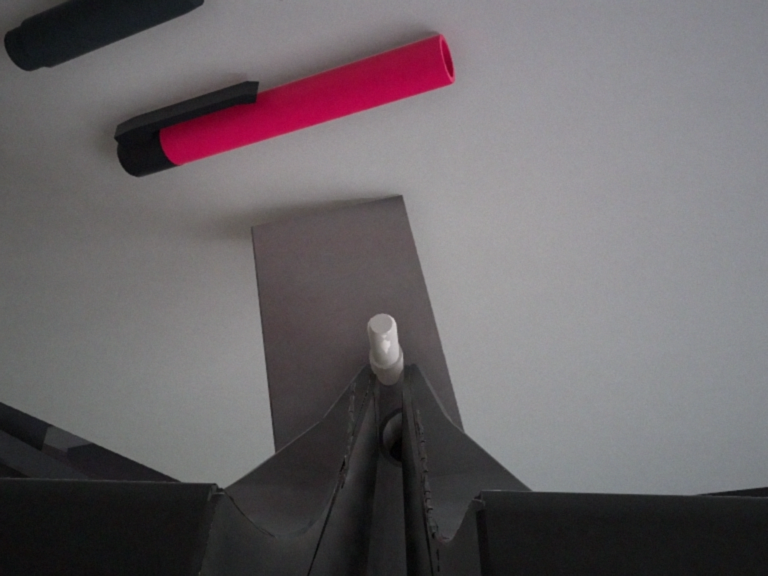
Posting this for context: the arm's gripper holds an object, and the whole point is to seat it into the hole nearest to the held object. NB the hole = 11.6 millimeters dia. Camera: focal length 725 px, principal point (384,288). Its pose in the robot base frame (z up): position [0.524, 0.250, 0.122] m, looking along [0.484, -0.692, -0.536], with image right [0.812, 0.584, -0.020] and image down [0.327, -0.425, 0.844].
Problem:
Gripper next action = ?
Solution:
Move the object 8.6 mm nearer to the camera. Then slide it straight in.
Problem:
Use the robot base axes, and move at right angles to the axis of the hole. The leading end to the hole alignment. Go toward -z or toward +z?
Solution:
+z
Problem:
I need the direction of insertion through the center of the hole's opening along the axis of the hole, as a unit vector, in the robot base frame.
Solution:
[0.66, -0.75, 0.00]
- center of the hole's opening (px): (409,436)
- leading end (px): (388,375)
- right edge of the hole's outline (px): (437,431)
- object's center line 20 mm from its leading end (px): (382,329)
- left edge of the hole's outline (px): (382,442)
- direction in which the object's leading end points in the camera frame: [0.07, 0.52, 0.85]
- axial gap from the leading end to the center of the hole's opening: 13.0 mm
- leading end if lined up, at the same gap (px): (405,412)
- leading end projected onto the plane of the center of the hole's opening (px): (394,401)
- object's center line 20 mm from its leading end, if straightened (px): (378,326)
